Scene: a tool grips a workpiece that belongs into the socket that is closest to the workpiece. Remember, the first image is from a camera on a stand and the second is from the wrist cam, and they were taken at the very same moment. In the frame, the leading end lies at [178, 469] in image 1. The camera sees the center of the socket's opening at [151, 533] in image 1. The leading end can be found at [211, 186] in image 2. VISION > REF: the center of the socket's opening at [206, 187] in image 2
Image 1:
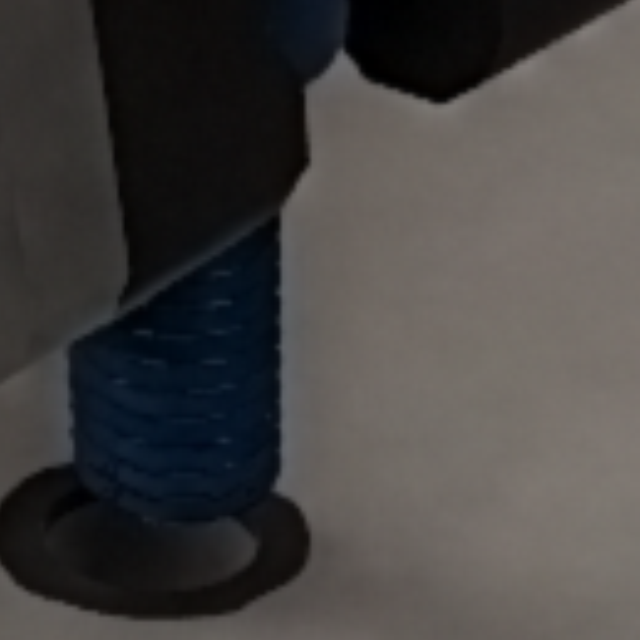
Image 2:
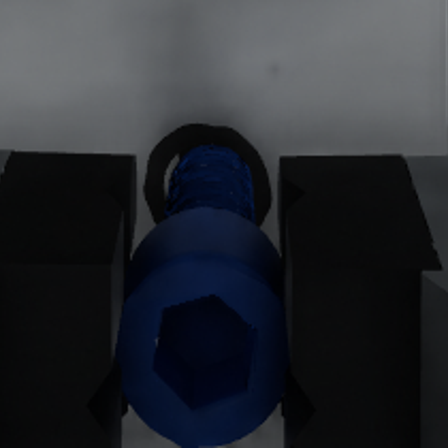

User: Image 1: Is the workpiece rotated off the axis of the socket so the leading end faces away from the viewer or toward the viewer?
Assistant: away

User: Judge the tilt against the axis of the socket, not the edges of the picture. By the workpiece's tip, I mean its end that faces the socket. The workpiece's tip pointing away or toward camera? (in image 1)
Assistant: away

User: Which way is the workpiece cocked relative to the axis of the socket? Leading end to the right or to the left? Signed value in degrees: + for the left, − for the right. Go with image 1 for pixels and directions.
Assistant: +1

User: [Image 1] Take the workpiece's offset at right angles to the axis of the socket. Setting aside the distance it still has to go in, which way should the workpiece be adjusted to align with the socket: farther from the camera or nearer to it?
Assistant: Farther

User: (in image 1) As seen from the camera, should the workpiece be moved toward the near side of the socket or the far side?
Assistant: far
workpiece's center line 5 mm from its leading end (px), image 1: [174, 367]
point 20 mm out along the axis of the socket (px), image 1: [116, 76]
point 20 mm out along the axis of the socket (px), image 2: [185, 310]
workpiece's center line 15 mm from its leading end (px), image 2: [207, 260]
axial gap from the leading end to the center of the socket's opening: 4.4 mm
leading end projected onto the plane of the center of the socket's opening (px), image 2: [214, 164]
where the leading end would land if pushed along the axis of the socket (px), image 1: [184, 562]

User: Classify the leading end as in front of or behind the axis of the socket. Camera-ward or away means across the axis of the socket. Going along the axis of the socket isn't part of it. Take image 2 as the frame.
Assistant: in front

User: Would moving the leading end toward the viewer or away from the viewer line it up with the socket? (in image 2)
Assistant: away
